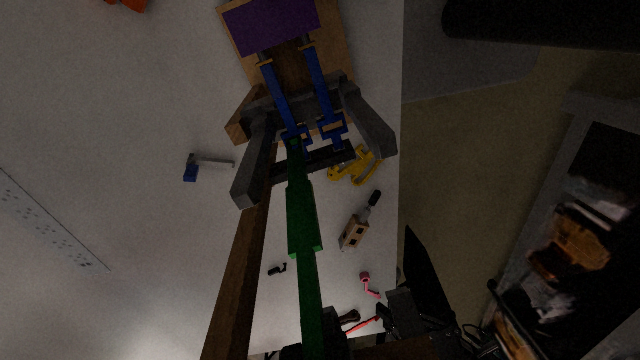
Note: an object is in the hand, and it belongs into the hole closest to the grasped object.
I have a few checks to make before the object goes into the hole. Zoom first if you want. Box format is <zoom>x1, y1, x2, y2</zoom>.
<zoom>260, 100, 360, 200</zoom>
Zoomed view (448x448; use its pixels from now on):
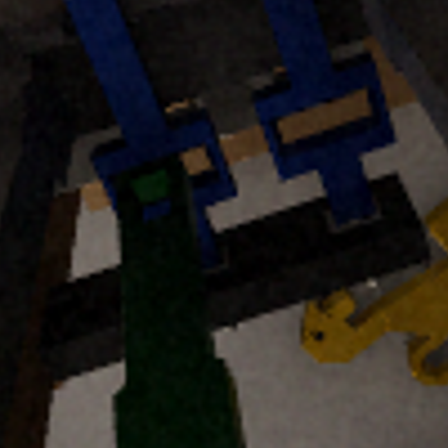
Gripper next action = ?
Swing the object's tail end 3° left and 9° towards the camera, pivoting on its leading end. Shift the object 2.4 mm right and 3.2 mm away from the camera. Then guide it straight in.
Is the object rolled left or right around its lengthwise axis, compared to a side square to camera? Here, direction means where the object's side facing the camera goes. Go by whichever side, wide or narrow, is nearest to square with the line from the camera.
Left
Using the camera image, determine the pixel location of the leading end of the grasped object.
[151, 164]
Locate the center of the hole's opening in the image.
[165, 178]
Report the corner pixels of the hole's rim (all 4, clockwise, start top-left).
[111, 177], [205, 144], [219, 179], [126, 211]
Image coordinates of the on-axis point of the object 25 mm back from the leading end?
[160, 248]
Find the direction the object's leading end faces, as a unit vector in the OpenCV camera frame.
[-0.14, -0.66, 0.74]
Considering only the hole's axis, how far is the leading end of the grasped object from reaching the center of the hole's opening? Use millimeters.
1.5 mm
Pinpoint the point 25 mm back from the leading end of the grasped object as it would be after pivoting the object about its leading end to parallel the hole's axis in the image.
[150, 227]
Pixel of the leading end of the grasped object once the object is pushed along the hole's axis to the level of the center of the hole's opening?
[151, 161]
